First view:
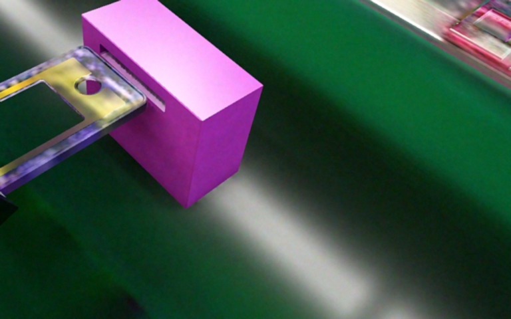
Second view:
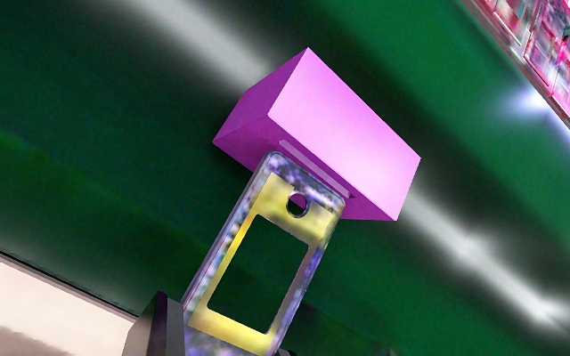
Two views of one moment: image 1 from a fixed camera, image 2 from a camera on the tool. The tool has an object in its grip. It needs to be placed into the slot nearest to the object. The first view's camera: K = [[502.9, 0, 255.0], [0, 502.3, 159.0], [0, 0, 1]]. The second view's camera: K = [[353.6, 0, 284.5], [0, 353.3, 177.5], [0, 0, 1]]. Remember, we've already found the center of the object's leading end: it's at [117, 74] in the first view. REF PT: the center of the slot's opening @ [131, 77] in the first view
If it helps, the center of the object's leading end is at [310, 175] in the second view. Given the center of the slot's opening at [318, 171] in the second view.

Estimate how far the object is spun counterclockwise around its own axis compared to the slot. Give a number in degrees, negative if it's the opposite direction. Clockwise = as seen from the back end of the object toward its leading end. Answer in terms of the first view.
+0.1
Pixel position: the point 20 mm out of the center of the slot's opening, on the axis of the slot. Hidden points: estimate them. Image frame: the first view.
[98, 92]
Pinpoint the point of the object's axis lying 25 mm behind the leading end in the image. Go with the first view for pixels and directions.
[75, 96]
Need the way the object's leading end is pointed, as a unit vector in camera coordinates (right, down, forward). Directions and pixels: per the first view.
[0.66, -0.53, 0.54]
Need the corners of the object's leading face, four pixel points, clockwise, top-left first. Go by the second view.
[270, 148], [276, 147], [346, 199], [339, 199]
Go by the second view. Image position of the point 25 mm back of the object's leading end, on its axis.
[287, 218]
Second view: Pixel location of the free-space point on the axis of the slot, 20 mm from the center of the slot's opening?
[301, 203]
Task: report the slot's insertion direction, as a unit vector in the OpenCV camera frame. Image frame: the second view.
[0.45, -0.83, 0.34]
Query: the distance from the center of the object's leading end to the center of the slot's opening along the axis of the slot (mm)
5.6 mm
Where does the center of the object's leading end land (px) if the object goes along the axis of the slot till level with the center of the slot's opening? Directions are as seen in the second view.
[314, 166]
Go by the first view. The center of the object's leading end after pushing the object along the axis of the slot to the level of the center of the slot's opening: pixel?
[126, 70]
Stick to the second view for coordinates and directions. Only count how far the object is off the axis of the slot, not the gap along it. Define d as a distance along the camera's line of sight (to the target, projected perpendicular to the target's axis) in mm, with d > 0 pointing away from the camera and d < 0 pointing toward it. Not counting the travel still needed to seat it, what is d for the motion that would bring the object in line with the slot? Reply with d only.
3.4
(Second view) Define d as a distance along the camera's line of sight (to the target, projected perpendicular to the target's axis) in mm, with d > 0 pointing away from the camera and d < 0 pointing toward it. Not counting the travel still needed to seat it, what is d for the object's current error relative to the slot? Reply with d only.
-3.4
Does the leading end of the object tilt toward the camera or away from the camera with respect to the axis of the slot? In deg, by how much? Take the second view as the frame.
Toward, 3.8 deg
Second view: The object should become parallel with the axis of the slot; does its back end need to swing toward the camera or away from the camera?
Toward
